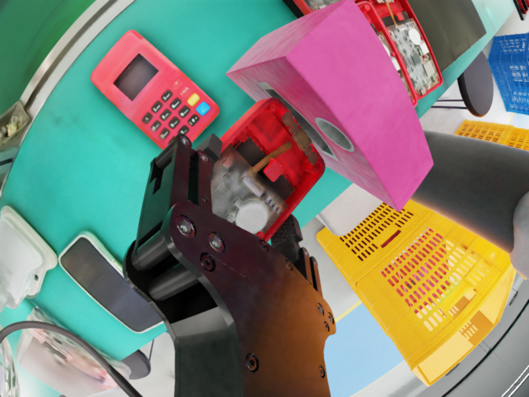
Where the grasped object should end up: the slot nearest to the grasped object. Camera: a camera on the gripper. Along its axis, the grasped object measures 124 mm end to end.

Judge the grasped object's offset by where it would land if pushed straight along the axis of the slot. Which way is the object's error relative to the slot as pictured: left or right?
Right

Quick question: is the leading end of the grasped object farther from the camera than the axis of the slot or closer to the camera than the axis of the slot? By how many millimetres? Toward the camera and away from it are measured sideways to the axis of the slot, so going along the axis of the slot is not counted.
Hard to tell from this view: probably between 15.0 mm closer and 3.0 mm closer. I'd look again from closer, or from another side.

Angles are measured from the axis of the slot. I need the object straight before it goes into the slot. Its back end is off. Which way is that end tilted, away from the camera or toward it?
Toward the camera.
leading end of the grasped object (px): (300, 132)
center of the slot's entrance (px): (304, 124)
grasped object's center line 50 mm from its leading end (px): (246, 194)
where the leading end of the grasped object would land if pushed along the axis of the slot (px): (307, 125)
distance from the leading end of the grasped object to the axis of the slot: 4.7 mm
